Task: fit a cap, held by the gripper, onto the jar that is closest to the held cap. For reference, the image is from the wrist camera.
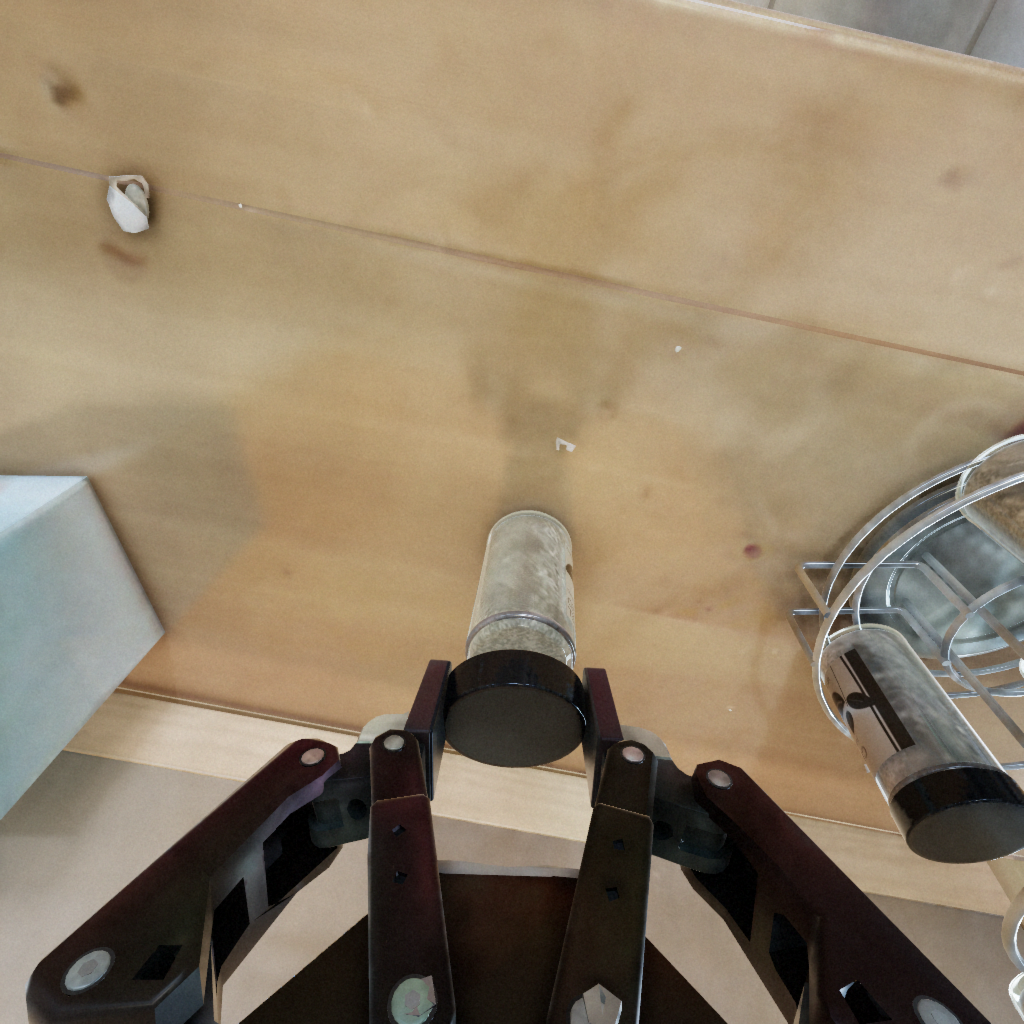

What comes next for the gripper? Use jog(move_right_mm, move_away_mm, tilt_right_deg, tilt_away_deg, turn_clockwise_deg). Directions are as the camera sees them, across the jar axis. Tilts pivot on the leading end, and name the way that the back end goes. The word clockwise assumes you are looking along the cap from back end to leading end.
jog(1.0, 15.9, -3, -5, 0)

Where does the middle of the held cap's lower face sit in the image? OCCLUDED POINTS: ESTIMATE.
x=513, y=694

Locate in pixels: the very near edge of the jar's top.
x=521, y=639

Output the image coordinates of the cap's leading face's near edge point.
x=518, y=648

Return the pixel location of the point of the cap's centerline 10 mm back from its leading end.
x=513, y=723

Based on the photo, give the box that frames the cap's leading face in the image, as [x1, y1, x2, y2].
[444, 648, 583, 733]

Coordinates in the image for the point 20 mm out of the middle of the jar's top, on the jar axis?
x=514, y=725

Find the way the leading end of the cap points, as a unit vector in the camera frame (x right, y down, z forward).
[0.03, -0.59, 0.81]

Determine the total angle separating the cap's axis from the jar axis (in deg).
6
